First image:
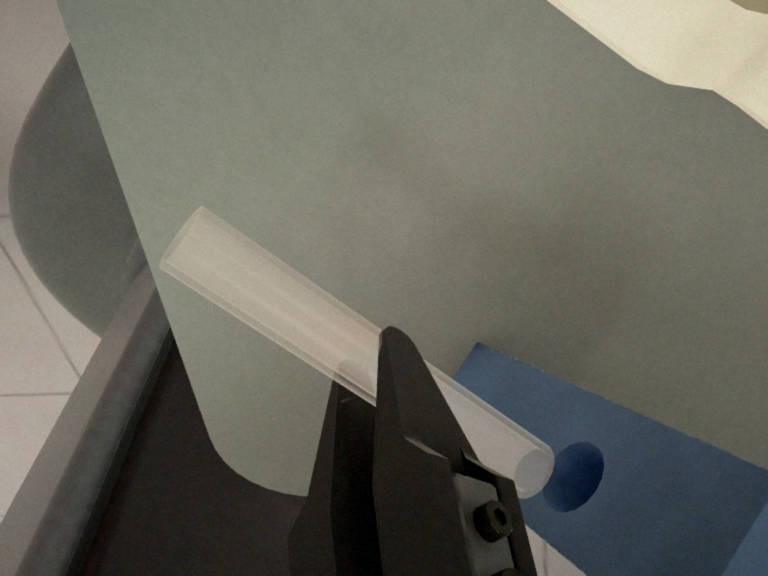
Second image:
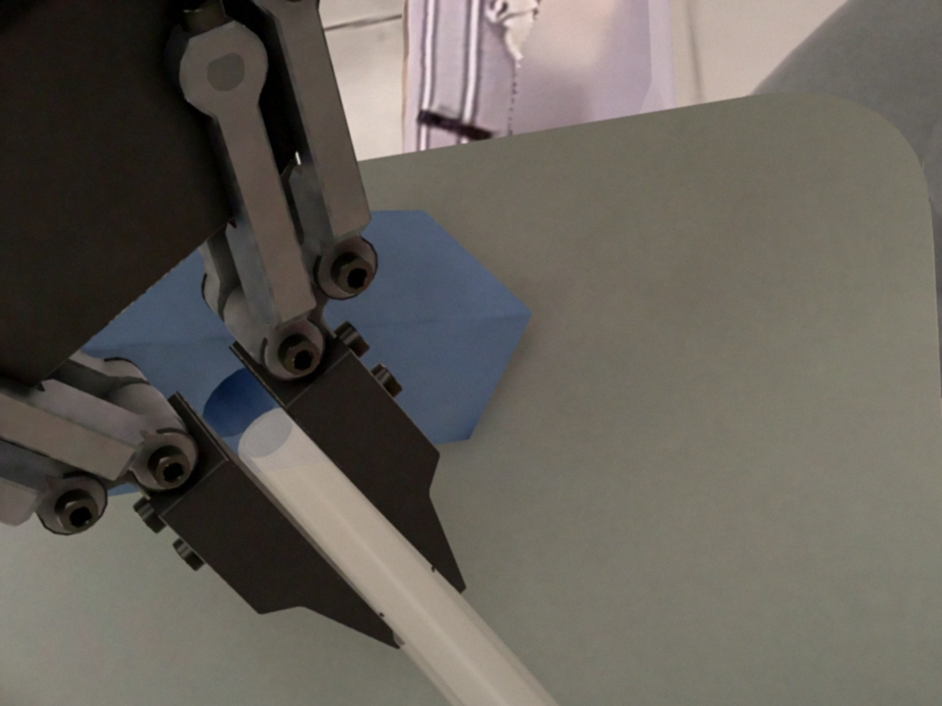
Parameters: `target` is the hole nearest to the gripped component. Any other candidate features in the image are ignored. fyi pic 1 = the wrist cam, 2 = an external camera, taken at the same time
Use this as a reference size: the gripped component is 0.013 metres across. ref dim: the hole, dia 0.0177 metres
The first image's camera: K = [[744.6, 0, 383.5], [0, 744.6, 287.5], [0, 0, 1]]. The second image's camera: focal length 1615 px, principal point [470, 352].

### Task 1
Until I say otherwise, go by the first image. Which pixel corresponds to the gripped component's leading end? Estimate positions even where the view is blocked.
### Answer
[531, 470]
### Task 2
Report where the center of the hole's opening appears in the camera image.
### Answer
[572, 476]
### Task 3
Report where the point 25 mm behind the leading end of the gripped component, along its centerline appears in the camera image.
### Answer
[446, 414]
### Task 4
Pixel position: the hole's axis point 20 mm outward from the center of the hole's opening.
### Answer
[512, 433]
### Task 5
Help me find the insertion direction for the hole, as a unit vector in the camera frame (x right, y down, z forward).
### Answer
[0.75, 0.56, 0.36]
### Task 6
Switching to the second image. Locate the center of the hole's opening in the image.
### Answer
[242, 400]
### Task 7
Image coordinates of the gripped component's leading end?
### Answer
[269, 436]
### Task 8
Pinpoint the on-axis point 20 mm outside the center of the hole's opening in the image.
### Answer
[301, 468]
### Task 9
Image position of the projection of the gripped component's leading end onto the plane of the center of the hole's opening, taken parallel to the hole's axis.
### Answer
[225, 385]
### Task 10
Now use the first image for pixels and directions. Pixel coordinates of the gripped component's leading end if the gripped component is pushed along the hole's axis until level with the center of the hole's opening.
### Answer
[576, 502]
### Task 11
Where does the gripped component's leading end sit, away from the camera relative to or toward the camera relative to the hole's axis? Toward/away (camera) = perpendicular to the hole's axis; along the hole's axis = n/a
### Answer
Toward
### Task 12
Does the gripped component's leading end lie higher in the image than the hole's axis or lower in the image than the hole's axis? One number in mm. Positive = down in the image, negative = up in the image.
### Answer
+4.2
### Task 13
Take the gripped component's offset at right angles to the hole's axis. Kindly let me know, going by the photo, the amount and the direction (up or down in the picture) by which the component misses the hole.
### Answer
Down, 4.2 mm
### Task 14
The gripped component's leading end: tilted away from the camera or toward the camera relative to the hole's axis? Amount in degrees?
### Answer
0.4° away
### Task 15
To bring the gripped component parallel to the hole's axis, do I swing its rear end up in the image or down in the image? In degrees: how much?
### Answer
1.0° up
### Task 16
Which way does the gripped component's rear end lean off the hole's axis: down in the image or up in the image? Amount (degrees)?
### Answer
1.0° down
